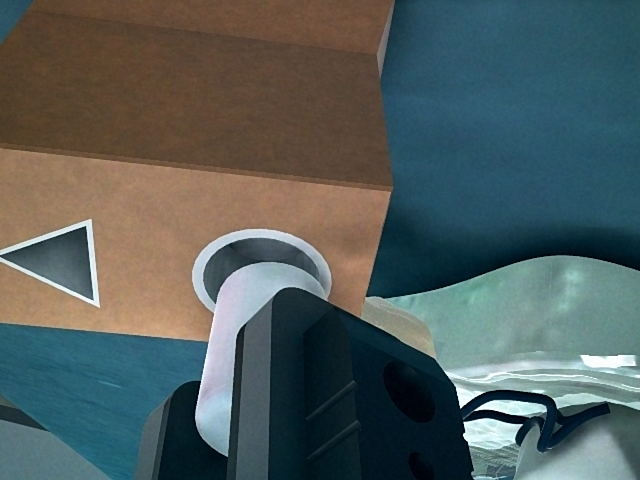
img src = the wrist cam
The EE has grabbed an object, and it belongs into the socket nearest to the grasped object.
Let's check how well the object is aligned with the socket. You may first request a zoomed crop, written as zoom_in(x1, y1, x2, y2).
zoom_in(170, 190, 390, 410)
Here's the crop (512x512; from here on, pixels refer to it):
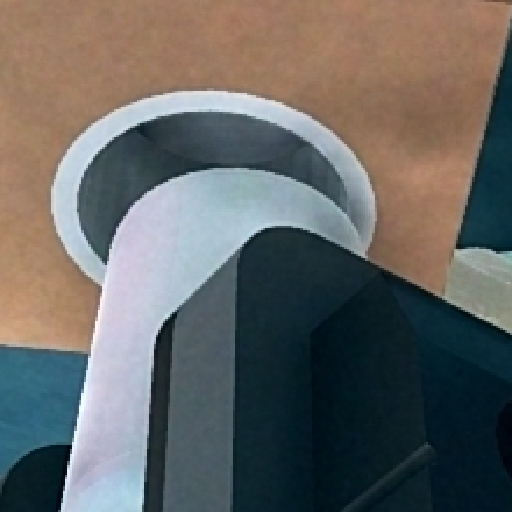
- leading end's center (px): [241, 251]
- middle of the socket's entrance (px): [214, 214]
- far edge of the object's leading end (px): [233, 337]
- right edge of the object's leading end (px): [367, 263]
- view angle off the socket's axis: 44°
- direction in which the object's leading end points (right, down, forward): [0.03, -0.65, 0.76]
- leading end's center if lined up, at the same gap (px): [213, 222]
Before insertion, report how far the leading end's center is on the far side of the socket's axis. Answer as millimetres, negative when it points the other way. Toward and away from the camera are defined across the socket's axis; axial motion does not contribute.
2.2
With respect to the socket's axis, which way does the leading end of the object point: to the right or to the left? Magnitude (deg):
right, 1°
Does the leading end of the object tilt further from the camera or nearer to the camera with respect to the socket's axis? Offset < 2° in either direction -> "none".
none
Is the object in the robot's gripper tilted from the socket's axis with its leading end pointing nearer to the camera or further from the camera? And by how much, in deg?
0°
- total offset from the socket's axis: 2.8 mm
